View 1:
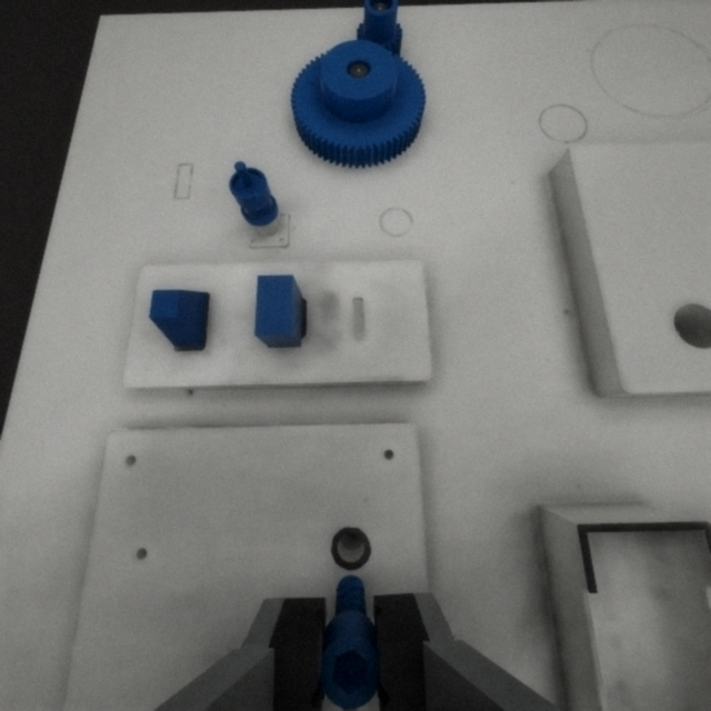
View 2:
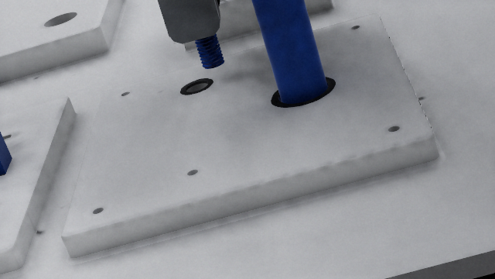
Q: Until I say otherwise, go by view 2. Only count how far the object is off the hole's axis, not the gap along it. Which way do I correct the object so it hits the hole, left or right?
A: left
